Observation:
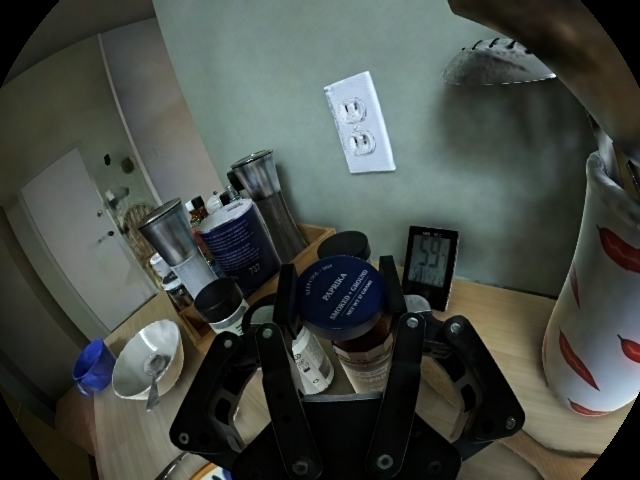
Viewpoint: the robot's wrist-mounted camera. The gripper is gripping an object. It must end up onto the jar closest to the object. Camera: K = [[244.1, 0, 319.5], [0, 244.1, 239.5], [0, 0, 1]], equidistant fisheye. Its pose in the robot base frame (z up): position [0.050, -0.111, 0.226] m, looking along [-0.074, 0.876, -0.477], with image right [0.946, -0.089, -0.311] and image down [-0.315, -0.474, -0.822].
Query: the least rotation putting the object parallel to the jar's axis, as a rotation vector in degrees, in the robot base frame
[-13, -10, 0]

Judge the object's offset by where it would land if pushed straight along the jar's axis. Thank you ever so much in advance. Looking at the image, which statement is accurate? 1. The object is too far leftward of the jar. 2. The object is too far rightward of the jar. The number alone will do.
1

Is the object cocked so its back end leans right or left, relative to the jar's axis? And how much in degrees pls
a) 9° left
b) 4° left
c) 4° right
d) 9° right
d

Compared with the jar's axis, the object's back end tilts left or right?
Right

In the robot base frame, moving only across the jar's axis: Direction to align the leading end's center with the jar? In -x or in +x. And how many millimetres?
+x, 7.1 mm

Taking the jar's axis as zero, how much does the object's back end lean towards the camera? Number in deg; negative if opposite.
14

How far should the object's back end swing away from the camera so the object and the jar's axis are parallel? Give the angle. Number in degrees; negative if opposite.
14

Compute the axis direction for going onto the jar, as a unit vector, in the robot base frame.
[0.00, 0.00, -1.00]
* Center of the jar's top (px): (360, 324)
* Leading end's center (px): (340, 301)
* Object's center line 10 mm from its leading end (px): (338, 291)
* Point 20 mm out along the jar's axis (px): (353, 303)
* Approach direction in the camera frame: [0.31, 0.82, 0.48]
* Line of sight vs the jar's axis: 40°
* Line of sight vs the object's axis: 33°
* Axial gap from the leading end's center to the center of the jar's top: 24.3 mm
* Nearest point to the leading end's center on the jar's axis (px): (351, 298)
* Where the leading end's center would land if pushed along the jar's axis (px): (349, 326)
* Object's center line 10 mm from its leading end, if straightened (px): (335, 289)
